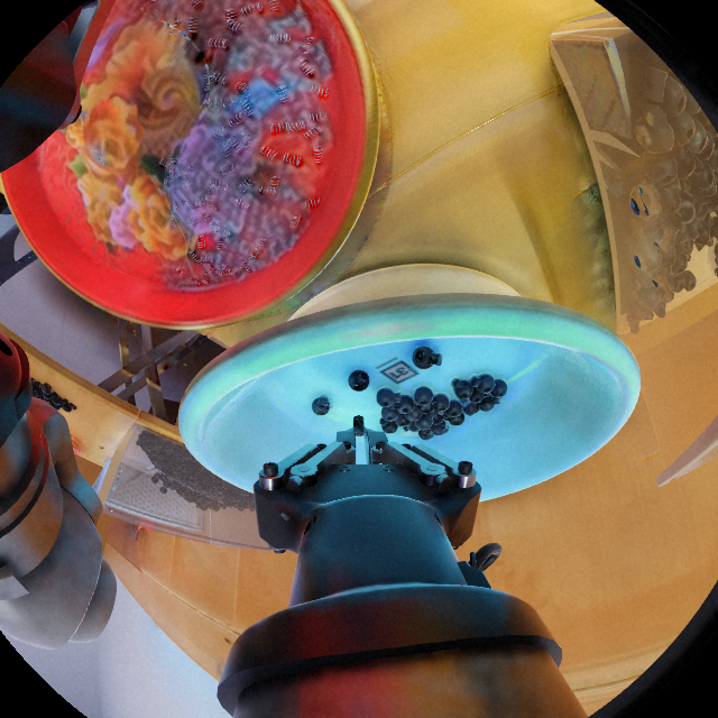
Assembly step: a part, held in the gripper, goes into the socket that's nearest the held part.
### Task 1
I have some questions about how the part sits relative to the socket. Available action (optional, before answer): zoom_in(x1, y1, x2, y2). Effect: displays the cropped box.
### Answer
zoom_in(300, 380, 420, 500)
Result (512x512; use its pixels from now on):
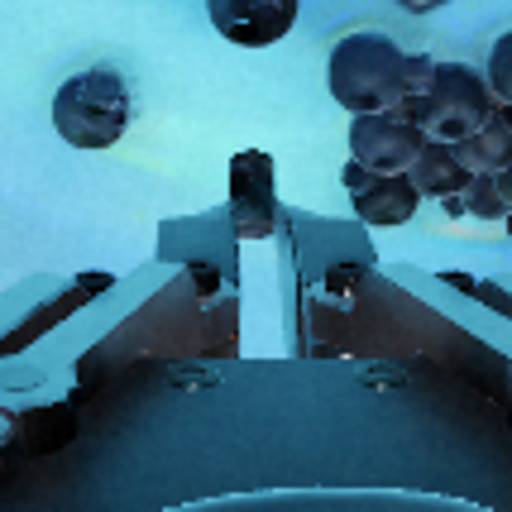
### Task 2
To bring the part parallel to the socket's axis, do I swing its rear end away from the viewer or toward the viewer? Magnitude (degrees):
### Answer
Toward, 1 degree
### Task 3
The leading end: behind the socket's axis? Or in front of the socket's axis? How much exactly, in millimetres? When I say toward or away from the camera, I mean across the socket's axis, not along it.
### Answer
In front, 1.7 mm
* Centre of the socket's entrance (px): (253, 32)
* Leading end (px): (251, 150)
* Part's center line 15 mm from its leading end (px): (253, 227)
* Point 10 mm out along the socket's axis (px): (253, 77)
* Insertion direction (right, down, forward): [0.00, -0.79, 0.61]
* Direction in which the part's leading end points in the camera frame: [-0.02, -0.80, 0.60]
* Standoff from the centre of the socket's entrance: 26.0 mm
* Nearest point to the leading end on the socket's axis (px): (253, 154)
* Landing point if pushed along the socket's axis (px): (251, 27)
